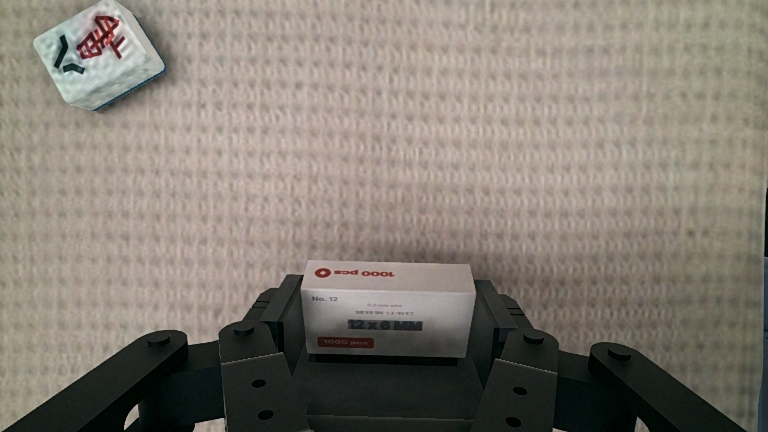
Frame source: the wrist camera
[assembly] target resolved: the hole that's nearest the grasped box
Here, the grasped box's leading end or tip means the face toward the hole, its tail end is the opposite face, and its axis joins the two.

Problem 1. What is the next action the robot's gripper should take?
Swing the grasped box's tail end 16° away from the camera, pivoting on its leading end. Shift the grasped box 4 mm away from the camera. Then guide it straight in.
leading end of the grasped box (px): (386, 339)
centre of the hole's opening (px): (386, 351)
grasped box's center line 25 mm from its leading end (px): (388, 287)
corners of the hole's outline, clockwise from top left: (314, 337), (458, 341), (465, 366), (307, 362)
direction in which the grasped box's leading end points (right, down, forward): [-0.02, 0.85, 0.53]
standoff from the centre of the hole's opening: 7 mm
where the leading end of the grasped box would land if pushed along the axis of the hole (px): (385, 356)
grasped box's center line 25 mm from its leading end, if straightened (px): (388, 276)
